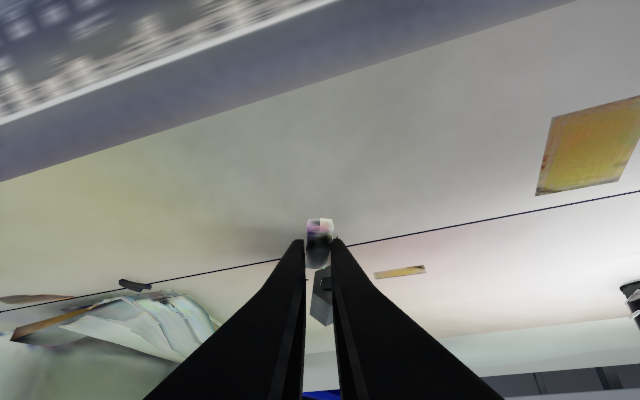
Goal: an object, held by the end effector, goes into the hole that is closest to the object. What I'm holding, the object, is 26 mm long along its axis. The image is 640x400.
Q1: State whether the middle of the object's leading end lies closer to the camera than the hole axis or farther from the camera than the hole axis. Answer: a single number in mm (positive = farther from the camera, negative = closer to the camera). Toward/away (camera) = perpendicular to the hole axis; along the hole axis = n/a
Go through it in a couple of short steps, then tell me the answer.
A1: Leading end at (315, 262), hole at (332, 284)
Gap along the axis ≈ 5.8 mm
Pushed straight in, it lands at (314, 269)
Its miss has a component of 10.7 px farther from the camera
Scale that way ≈ 2.75 px/mm
Offset = 10.7 / 2.75 = 3.9 mm
Final answer: 3.9
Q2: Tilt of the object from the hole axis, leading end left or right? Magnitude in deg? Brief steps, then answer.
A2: Leading end at (315, 262)
20 mm back along its center line: (318, 235)
If it were straight, that would be at (318, 234)
The difference has a component of 0.2 px right
At about 3.46 px/mm, that's 0.2 / 3.46 = 0.1 mm
Its tail end leans asin(0.1 / 20) = 0° that way
Final answer: 0 degrees
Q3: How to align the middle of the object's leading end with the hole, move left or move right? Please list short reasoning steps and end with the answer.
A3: Leading end at (315, 262), hole at (332, 284)
Gap along the axis ≈ 5.8 mm
Pushed straight in, it lands at (314, 269)
Its miss has a component of 20.7 px left
Scale that way ≈ 2.91 px/mm
Offset = 20.7 / 2.91 = 7.1 mm
Final answer: right
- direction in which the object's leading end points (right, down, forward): [-0.06, 0.54, 0.84]
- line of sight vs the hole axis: 22 degrees
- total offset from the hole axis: 8.1 mm
